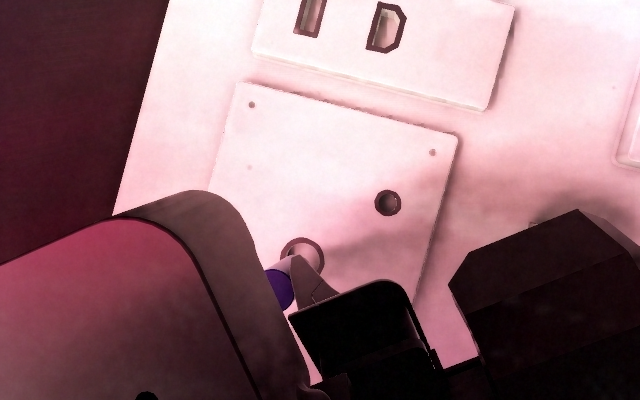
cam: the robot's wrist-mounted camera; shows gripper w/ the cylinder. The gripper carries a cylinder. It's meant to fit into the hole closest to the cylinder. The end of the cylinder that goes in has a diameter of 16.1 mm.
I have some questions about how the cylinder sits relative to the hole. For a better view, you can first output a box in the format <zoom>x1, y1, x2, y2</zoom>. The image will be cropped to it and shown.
<zoom>240, 210, 340, 310</zoom>
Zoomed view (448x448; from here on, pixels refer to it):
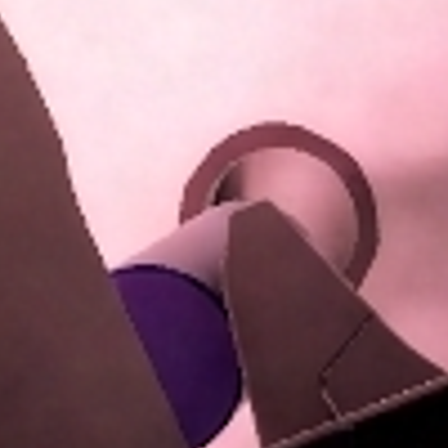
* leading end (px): (246, 279)
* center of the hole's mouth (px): (278, 226)
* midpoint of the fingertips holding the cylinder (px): (160, 301)
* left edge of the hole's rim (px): (199, 226)
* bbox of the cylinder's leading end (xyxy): [168, 200, 325, 358]
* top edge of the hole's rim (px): (278, 147)
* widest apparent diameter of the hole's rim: 159 px
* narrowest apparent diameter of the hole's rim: 154 px
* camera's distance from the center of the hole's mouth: 25.1 cm
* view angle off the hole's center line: 10°
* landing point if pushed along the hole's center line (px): (270, 258)
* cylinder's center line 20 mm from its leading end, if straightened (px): (214, 308)
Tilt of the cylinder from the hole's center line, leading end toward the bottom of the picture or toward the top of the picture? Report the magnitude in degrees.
0°
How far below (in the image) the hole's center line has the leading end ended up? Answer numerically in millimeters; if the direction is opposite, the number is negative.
3.4
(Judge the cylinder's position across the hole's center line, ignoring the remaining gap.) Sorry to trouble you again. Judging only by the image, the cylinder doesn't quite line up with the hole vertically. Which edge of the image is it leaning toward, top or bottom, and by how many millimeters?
Bottom, 3.4 mm
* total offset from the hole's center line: 3.5 mm
